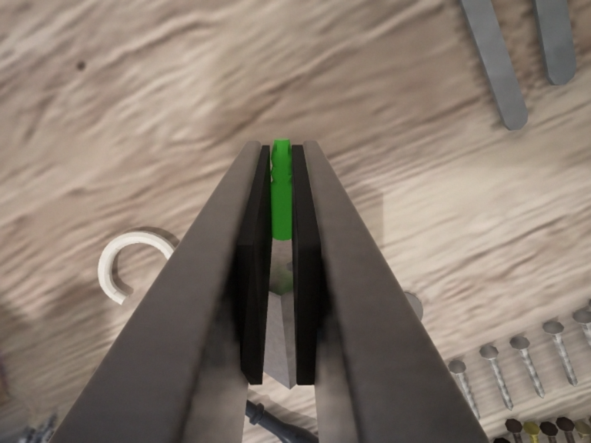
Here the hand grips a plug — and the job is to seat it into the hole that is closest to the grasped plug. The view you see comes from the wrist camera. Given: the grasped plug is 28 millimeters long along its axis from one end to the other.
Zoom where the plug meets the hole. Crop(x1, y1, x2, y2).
crop(190, 120, 390, 320)
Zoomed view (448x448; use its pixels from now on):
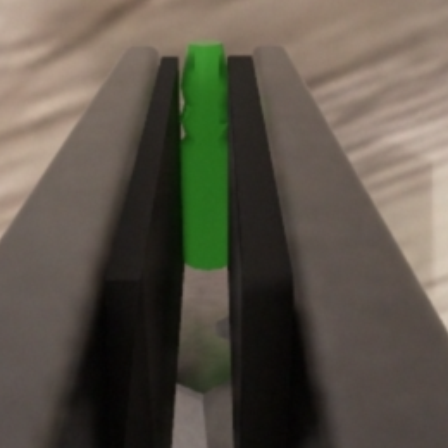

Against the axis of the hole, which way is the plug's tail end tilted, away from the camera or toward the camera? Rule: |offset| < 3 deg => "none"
Toward

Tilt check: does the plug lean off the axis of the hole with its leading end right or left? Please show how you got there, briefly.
Leading end at x=208, y=258
20 mm back along its center line: x=206, y=110
If it were straight, that would be at x=193, y=106
The difference has a component of 12.5 px right
At about 8.16 px/mm, that's 12.5 / 8.16 = 1.5 mm
Its tail end leans asin(1.5 / 20) = 4° that way, so its leading end points left
So: Left

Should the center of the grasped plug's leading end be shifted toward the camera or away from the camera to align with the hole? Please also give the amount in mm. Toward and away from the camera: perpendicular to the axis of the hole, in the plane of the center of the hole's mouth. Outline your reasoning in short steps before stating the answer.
Leading end at x=208, y=258, hole at x=248, y=325
Gap along the axis ≈ 7.6 mm
Pushed straight in, it lands at x=213, y=312
Its miss has a component of 16.3 px away from the camera
Scale that way ≈ 2.93 px/mm
Offset = 16.3 / 2.93 = 5.6 mm
So: Toward, 5.6 mm

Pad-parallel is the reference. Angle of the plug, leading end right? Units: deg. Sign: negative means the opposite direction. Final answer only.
0
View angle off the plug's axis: 63 deg
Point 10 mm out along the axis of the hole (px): x=242, y=251
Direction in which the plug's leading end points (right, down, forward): [0.00, 0.91, 0.41]
